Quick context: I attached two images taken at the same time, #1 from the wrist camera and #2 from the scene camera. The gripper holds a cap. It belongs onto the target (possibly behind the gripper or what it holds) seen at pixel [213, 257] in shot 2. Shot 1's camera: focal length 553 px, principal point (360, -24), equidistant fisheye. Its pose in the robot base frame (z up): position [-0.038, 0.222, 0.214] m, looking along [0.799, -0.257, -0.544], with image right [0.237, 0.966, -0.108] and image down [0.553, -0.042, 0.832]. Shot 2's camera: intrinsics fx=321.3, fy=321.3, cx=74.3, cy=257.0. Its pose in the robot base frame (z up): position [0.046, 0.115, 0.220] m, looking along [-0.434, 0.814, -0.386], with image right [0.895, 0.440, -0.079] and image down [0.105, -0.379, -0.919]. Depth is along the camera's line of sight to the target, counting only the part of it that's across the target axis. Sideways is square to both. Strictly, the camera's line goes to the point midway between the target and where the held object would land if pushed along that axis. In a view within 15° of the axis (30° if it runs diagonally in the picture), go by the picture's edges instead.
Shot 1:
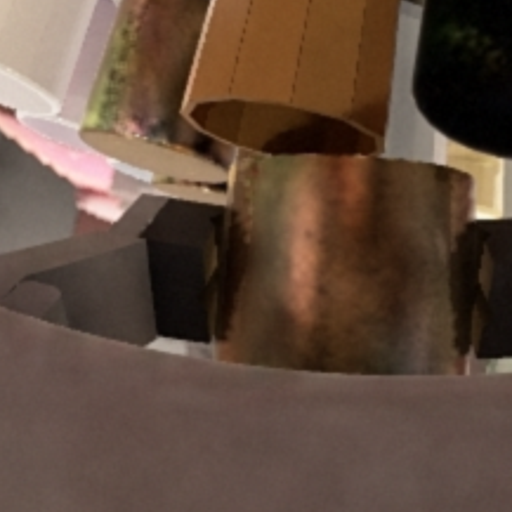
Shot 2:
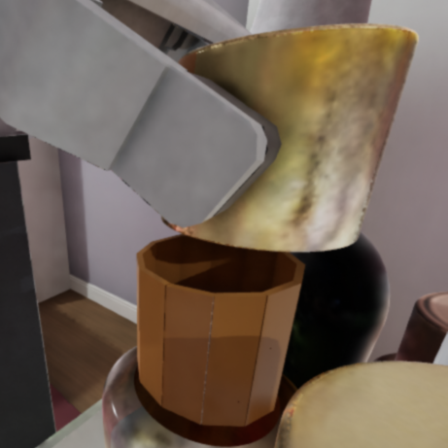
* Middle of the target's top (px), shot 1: (282, 136)
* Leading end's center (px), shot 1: (353, 180)
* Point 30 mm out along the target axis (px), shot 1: (253, 318)
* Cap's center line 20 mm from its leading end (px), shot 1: (346, 300)
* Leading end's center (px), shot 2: (248, 222)
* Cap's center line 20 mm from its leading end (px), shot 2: (265, 132)
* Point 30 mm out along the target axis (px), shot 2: (227, 110)
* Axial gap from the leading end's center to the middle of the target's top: 5 mm
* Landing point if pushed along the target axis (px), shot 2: (245, 243)
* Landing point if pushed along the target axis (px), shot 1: (356, 150)
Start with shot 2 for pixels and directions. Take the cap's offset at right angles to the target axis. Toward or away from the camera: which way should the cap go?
Toward the camera
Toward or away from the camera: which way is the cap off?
Away from the camera
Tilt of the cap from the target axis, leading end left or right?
Left
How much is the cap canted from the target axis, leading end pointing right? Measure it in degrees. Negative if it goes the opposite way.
-3
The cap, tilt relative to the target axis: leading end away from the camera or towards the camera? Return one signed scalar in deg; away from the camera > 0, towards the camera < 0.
-3
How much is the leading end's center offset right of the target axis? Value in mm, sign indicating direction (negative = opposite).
6
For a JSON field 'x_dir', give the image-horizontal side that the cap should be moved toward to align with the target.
left
